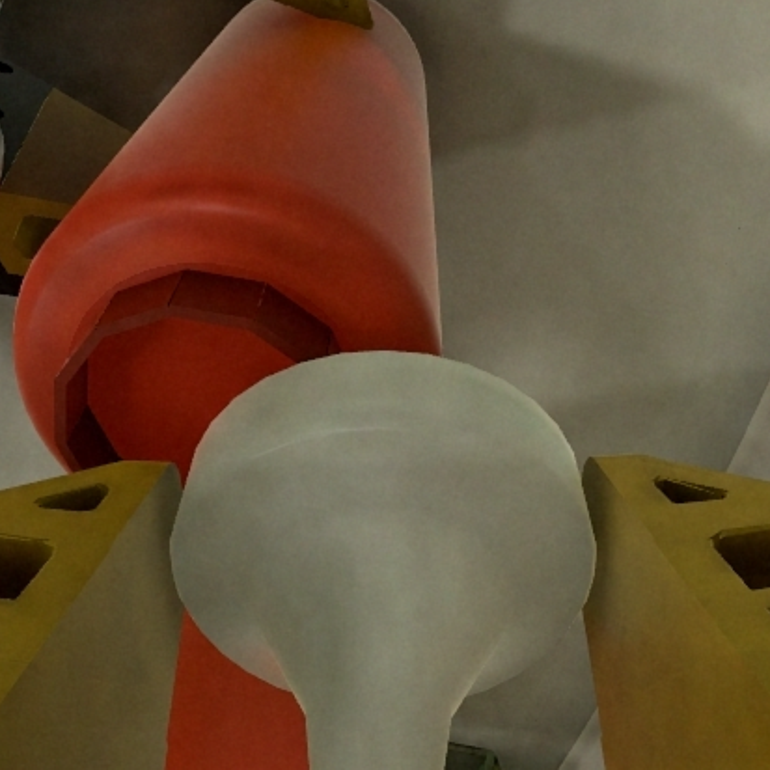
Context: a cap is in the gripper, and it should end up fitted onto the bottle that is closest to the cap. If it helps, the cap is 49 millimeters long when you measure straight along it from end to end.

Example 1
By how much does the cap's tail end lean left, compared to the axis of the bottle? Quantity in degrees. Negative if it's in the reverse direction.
0
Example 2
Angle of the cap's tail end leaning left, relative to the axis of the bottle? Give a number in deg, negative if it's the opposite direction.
0
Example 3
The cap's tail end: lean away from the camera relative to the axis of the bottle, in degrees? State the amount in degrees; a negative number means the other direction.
1
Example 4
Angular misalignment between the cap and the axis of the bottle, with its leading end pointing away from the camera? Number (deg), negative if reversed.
-1
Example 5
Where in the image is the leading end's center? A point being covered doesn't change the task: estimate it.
[384, 505]
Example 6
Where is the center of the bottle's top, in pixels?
[199, 443]
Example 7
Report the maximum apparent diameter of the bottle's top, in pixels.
310 px
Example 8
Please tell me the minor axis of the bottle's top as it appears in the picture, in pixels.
238 px
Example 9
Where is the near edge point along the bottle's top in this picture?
[215, 310]
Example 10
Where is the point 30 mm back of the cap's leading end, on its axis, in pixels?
[377, 737]
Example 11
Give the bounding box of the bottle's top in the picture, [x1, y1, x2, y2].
[52, 309, 355, 555]
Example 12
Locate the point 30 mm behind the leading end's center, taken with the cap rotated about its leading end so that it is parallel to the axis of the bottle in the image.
[376, 733]
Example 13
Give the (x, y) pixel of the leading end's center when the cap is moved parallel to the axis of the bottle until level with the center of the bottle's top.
[385, 463]
